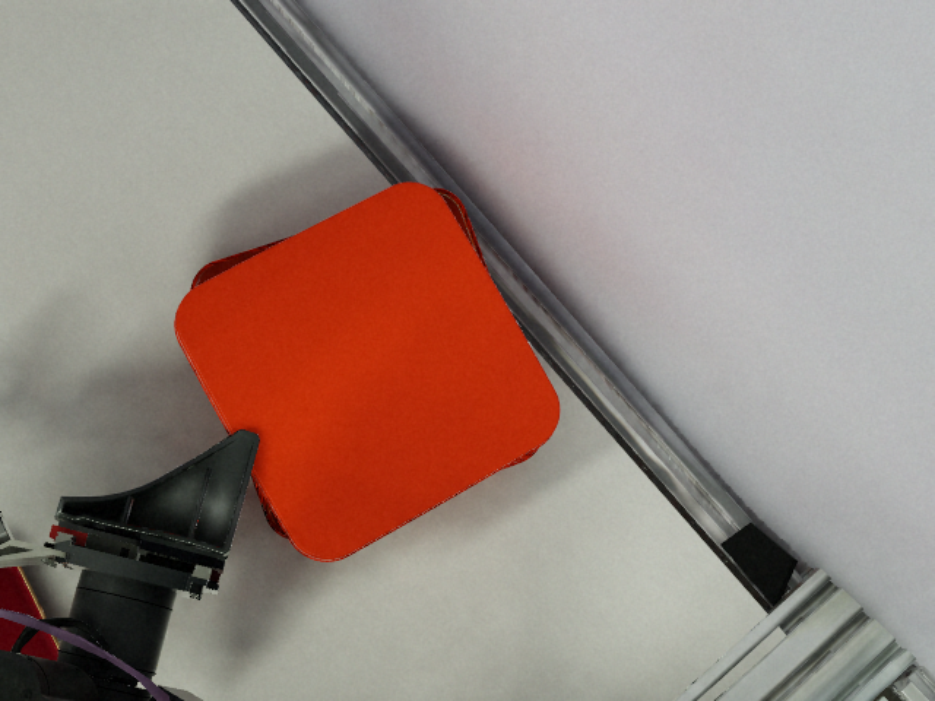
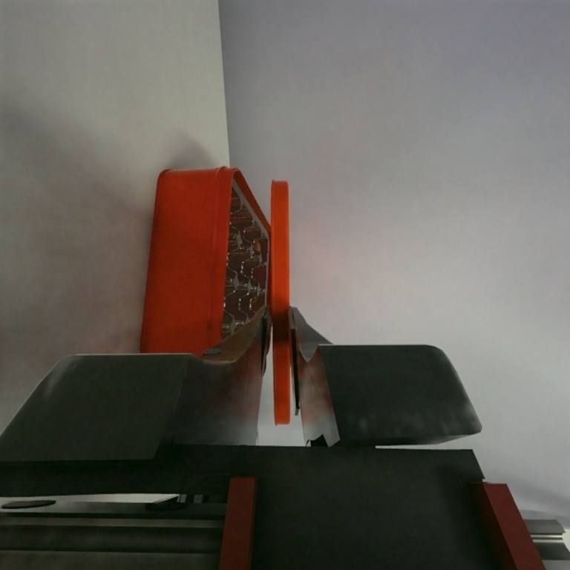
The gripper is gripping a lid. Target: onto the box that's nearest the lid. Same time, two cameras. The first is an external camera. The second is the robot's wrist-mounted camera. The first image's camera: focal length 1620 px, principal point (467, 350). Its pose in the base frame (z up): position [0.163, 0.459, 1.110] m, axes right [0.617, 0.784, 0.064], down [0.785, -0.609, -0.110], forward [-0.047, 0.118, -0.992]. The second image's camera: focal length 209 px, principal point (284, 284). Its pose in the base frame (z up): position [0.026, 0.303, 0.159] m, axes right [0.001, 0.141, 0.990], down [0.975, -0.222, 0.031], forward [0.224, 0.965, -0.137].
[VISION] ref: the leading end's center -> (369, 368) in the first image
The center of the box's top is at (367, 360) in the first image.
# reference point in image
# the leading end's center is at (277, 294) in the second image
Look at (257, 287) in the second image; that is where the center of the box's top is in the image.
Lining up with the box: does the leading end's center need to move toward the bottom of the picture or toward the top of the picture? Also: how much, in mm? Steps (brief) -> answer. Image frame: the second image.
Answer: Leading end at (277, 294), box at (257, 287)
Gap along the axis ≈ 23.7 mm
Pushed straight on, it lands at (257, 293)
Its miss has a component of 6.5 px toward the bottom of the picture
Scale that way ≈ 0.89 px/mm
Offset = 6.5 / 0.89 = 7.3 mm
Answer: Up, 7.3 mm
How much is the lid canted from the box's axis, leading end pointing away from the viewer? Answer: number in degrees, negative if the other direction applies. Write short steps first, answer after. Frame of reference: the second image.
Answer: If it were straight, the lid would be seen about 80° from end-on
It's seen about 87° from end-on
Its back end leans 87 - 80 = 7° away from the viewer, so its leading end points toward the viewer
Answer: -7
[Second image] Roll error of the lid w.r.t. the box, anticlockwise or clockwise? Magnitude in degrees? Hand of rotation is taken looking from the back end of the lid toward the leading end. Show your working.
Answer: Across its leading end, its midline runs from (276, 207) to (278, 376)
Matched to the box, that would run from (277, 212) to (278, 382)
So it's rolled about 10° anticlockwise
Answer: Anticlockwise, 10°
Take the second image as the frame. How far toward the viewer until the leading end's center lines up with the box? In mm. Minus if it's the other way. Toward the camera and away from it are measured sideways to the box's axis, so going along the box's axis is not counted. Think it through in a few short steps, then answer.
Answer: Leading end at (277, 294), box at (257, 287)
Gap along the axis ≈ 23.7 mm
Pushed straight on, it lands at (257, 293)
Its miss has a component of 0.5 px toward the viewer
Scale that way ≈ 0.24 px/mm
Offset = 0.5 / 0.24 = 2.1 mm
Answer: -2.1
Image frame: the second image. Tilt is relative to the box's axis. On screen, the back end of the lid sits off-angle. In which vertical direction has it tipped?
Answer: Up
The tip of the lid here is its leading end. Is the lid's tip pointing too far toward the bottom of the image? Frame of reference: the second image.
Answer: Yes
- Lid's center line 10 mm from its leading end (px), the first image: (370, 365)
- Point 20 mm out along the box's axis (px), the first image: (367, 356)
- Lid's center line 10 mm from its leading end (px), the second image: (286, 294)
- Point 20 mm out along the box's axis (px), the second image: (275, 287)
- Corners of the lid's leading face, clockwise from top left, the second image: (269, 163), (279, 225), (281, 345), (273, 446)
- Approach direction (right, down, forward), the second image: [-0.99, -0.03, 0.14]
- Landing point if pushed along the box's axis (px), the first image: (368, 372)
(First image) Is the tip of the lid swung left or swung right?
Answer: It's swung left.
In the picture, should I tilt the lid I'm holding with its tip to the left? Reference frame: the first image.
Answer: No
